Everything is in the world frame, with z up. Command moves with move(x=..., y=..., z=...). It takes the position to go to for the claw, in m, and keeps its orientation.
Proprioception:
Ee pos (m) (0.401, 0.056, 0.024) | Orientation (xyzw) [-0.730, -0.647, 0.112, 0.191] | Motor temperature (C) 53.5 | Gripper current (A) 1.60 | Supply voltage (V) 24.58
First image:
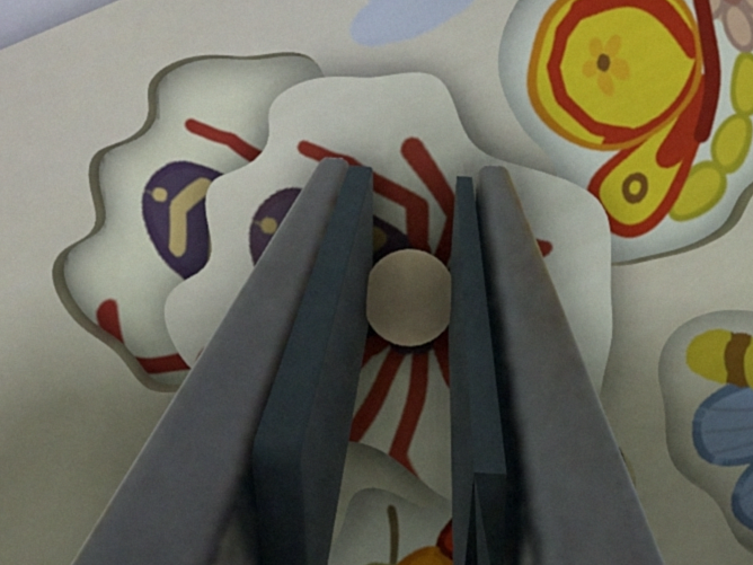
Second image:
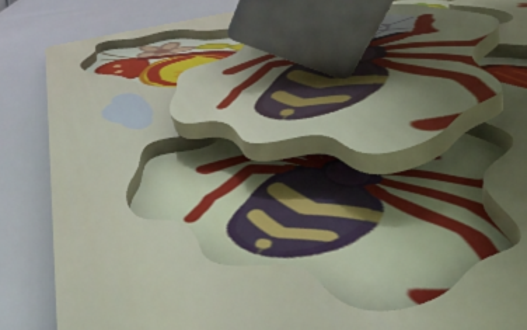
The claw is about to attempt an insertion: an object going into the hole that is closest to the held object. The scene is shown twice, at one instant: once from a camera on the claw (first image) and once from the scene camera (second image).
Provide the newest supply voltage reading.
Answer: 24.58 V
